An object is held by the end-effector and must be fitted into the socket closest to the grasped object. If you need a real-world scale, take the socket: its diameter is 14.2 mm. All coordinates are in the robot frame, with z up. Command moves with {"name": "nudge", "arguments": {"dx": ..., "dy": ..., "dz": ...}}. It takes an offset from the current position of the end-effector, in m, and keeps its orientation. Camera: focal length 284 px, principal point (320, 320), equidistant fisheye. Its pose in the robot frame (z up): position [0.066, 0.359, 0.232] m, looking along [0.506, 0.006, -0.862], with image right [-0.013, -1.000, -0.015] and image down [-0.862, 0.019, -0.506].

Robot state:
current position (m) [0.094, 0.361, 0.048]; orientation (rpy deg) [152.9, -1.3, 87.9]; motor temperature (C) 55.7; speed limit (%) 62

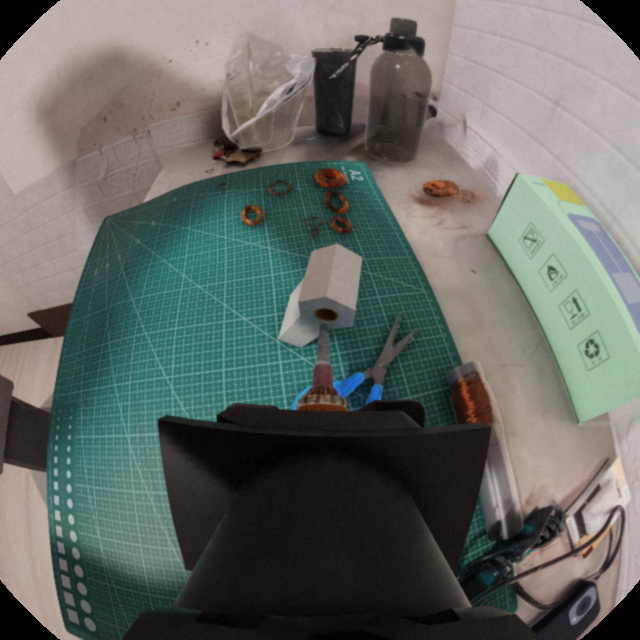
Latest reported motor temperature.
55.7 C
